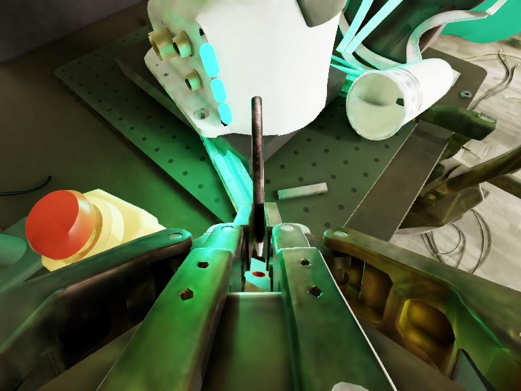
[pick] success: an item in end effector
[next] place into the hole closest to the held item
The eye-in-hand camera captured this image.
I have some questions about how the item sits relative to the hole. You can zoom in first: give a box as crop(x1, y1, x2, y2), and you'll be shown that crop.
crop(200, 180, 310, 290)
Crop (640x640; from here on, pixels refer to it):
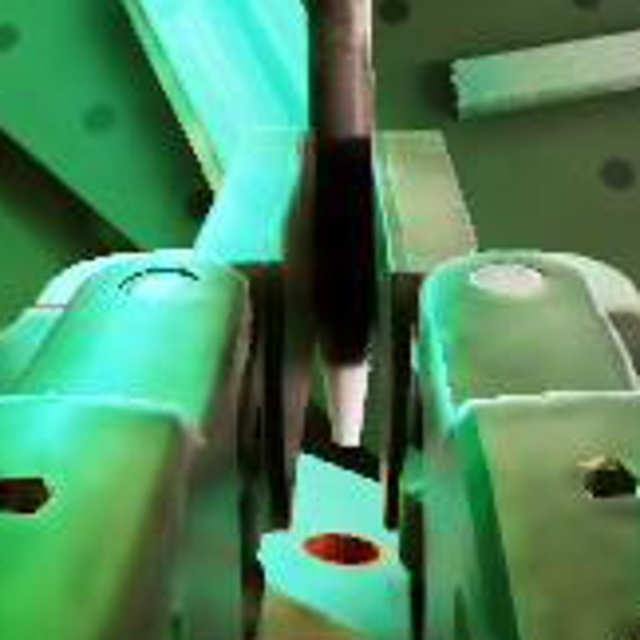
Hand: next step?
Tilt the item's rear end 3.2° right, pivoting on its leading end. Then push it straight in.
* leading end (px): (346,444)
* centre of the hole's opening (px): (341,548)
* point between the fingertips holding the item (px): (343,225)
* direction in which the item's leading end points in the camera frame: [0.02, 1.00, -0.01]
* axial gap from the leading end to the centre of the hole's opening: 1.08 cm
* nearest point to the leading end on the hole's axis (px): (345,443)
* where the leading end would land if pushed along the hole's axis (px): (342,549)
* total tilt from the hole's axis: 3.3°
